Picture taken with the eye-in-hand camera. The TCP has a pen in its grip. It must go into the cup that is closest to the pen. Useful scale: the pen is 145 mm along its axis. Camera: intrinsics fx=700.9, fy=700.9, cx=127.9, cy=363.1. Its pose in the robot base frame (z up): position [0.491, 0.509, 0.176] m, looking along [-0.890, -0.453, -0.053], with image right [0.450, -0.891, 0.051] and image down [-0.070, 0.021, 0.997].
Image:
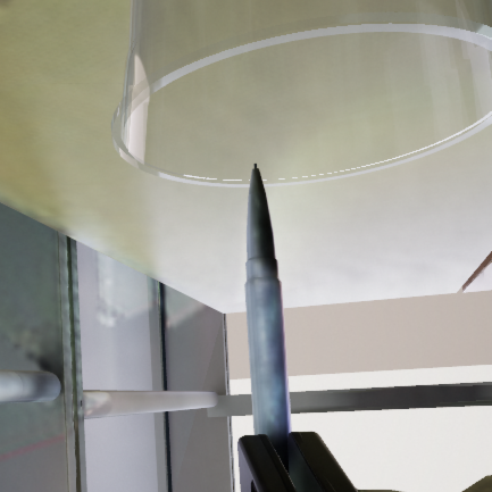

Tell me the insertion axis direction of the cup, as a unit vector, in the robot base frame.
[0.00, 0.00, -1.00]
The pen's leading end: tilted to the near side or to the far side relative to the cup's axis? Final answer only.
Far side
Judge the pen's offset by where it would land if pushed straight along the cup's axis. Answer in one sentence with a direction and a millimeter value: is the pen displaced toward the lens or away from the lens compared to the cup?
It is displaced 8.9 mm away from the lens.
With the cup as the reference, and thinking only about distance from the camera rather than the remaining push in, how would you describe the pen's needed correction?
Closer to the camera
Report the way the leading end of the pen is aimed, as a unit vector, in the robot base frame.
[-0.04, -0.03, -1.00]
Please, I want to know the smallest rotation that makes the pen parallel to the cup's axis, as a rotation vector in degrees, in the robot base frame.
[2, -2, 0]
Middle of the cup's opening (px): (305, 127)
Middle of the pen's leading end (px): (255, 163)
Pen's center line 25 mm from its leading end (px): (261, 261)
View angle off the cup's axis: 70°
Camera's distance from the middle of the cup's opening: 17.8 cm
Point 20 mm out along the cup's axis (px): (311, 211)
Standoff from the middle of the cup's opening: 4.2 mm
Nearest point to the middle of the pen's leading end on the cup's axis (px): (306, 144)
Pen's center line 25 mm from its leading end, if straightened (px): (261, 262)
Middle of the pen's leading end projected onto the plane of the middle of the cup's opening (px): (254, 147)
